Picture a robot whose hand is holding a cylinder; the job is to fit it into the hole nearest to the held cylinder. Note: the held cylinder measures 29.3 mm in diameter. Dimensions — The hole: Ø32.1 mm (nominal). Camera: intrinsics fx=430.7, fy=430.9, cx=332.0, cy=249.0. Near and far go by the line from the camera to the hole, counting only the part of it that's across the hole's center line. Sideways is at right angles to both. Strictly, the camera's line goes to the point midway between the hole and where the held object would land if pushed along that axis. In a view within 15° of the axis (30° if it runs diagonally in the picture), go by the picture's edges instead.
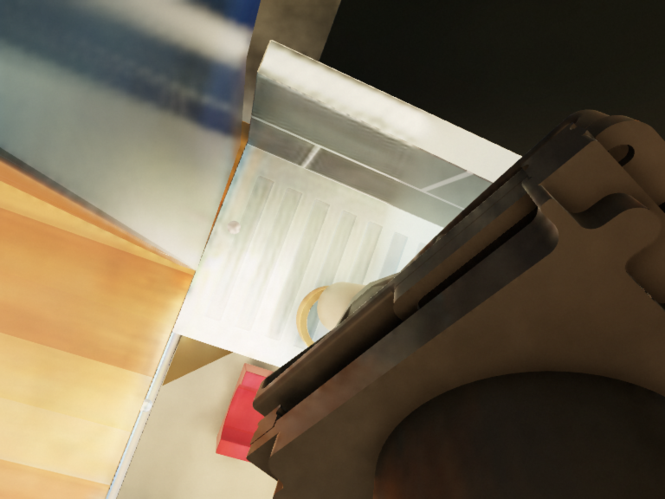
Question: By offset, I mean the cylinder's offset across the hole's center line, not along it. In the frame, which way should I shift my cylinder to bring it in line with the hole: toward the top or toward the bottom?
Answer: bottom
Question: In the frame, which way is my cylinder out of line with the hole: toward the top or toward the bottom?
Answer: top
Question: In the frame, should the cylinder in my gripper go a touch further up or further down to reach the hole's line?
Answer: down
